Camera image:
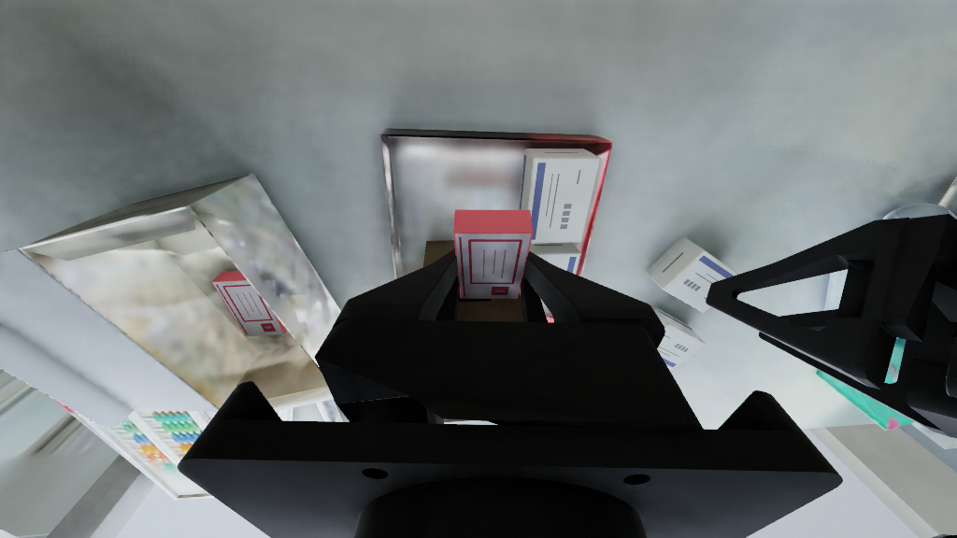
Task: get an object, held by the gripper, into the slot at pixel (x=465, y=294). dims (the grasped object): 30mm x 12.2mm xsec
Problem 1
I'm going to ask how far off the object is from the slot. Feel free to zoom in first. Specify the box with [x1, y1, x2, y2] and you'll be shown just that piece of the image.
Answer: [440, 150, 640, 350]
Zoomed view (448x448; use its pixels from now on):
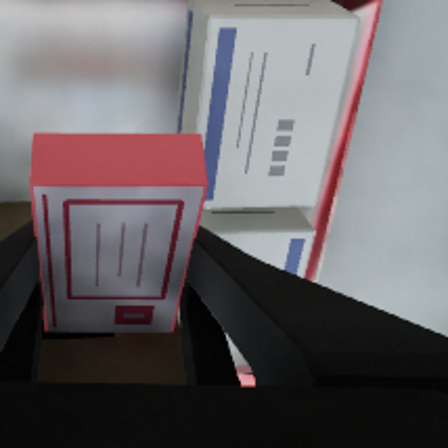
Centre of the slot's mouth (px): (56, 322)
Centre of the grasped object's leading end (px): (108, 309)
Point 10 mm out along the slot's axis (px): (56, 288)
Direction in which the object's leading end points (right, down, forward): [0.00, 0.55, 0.84]
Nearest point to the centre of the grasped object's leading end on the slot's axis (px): (56, 307)
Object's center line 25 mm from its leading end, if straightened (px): (113, 217)
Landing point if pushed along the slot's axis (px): (107, 324)

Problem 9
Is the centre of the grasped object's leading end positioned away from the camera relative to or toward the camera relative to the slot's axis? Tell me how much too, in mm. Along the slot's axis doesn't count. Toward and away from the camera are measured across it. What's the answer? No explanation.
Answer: 0.3 mm toward

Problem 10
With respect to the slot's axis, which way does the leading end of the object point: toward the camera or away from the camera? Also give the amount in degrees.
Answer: 24° away

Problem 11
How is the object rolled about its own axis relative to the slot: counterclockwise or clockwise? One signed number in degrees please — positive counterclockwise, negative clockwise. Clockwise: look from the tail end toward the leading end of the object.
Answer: -5

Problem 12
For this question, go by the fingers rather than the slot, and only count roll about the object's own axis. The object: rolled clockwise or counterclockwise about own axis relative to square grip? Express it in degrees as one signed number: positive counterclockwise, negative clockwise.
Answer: 1
